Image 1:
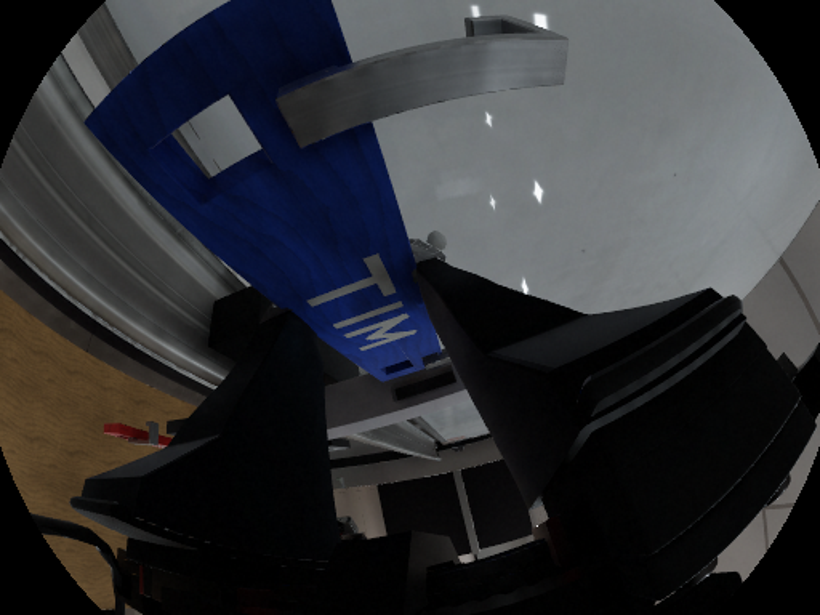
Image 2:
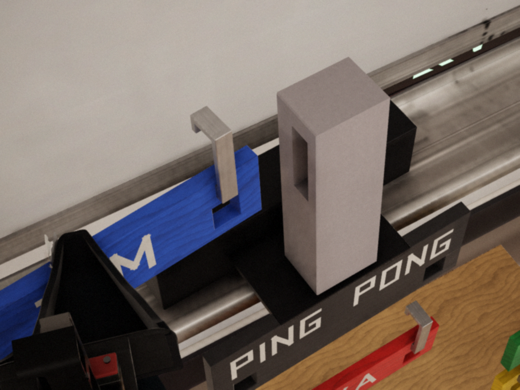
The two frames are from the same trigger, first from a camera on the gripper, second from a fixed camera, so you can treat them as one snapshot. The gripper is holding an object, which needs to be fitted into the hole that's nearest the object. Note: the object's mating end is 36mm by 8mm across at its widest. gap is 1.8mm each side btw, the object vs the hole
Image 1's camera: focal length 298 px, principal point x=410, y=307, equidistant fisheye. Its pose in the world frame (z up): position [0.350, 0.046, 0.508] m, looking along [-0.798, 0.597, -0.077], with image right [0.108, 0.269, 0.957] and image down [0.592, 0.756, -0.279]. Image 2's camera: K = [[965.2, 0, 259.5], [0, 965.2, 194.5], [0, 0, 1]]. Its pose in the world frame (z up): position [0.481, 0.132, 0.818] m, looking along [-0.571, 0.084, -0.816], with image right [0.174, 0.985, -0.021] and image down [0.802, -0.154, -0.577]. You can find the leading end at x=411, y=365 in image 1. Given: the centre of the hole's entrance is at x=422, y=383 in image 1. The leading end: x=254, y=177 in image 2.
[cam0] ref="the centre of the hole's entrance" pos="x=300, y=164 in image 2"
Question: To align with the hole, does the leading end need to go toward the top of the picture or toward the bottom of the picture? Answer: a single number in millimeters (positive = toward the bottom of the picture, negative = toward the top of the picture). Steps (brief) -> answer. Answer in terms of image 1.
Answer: Leading end at x=411, y=365, hole at x=422, y=383
Gap along the axis ≈ 19.3 mm
Pushed straight in, it lands at x=417, y=375
Its miss has a component of 8.7 px toward the top of the picture
Scale that way ≈ 1.59 px/mm
Offset = 8.7 / 1.59 = 5.5 mm
Answer: +5.5

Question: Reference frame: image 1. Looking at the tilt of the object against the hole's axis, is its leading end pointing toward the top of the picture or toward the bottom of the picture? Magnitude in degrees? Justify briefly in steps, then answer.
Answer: Leading end at x=411, y=365
50 mm back along its center line: x=388, y=336
If it were straight, that would be at x=385, y=327
The difference has a component of 8.7 px toward the bottom of the picture
At about 2.32 px/mm, that's 8.7 / 2.32 = 3.8 mm
Its tail end leans asin(3.8 / 50) = 4° that way, so its leading end points toward the top of the picture
Answer: up, 4 degrees

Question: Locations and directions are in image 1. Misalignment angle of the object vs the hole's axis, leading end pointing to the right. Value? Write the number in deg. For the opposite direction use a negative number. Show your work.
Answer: Leading end at x=411, y=365
50 mm back along its center line: x=388, y=336
If it were straight, that would be at x=385, y=327
The difference has a component of 3.7 px to the right
At about 2.45 px/mm, that's 3.7 / 2.45 = 1.5 mm
Its tail end leans asin(1.5 / 50) = 2° that way, so its leading end points to the left
Answer: -2
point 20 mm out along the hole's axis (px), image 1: x=416, y=374
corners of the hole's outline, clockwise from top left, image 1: x=389, y=384, x=451, y=364, x=457, y=381, x=393, y=402
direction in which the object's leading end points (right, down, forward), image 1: [0.18, 0.41, 0.90]
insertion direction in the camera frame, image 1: [0.21, 0.47, 0.86]
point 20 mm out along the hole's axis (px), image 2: x=260, y=185
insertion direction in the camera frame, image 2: [0.84, -0.45, 0.30]
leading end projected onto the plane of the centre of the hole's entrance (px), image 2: x=292, y=158

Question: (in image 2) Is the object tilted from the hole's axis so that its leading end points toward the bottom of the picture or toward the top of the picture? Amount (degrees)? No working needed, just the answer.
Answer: up, 3 degrees

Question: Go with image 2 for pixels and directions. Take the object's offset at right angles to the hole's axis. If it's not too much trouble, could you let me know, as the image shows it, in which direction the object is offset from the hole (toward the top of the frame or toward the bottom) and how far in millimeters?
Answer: Toward the top of the frame, 4.1 mm

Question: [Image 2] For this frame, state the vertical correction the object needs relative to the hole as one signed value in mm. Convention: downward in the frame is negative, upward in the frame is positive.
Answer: -4.1 mm
